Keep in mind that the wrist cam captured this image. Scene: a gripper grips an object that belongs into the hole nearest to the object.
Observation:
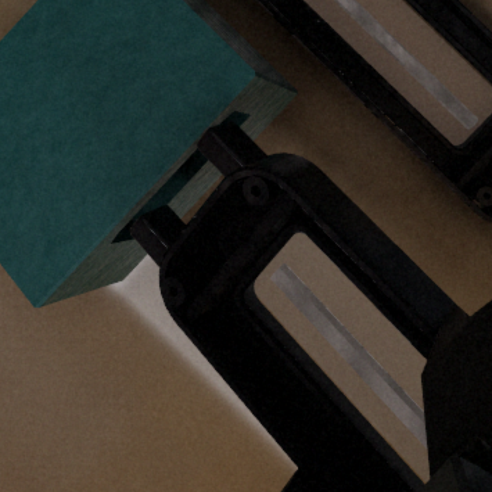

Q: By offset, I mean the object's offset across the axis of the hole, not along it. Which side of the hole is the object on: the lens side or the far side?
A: the lens side

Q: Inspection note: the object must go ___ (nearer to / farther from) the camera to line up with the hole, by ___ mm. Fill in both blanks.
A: Farther from, 14.8 mm

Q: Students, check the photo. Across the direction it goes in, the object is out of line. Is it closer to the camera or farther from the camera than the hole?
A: Closer
